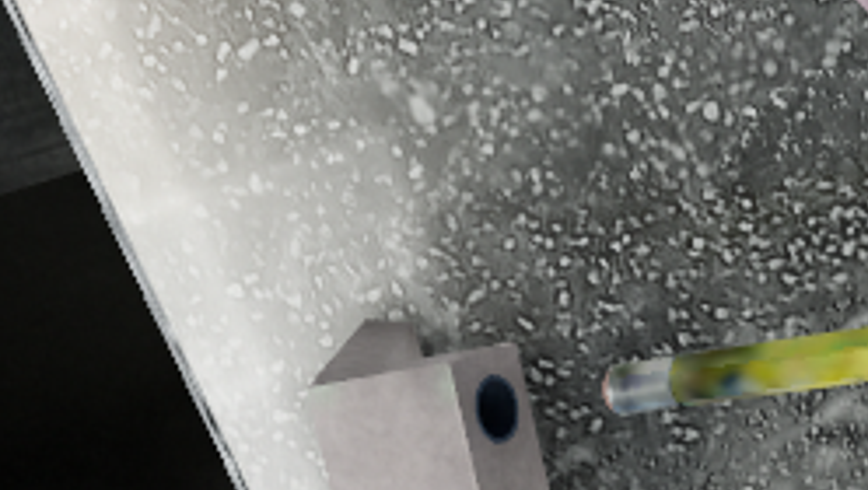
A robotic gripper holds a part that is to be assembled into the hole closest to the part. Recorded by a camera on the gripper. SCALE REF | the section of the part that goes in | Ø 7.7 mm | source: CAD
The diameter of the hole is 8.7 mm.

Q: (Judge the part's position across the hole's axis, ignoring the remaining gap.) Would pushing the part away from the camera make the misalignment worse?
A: Yes
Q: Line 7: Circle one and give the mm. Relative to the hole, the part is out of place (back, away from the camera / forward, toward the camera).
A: Back, away from the camera, 5.5 mm
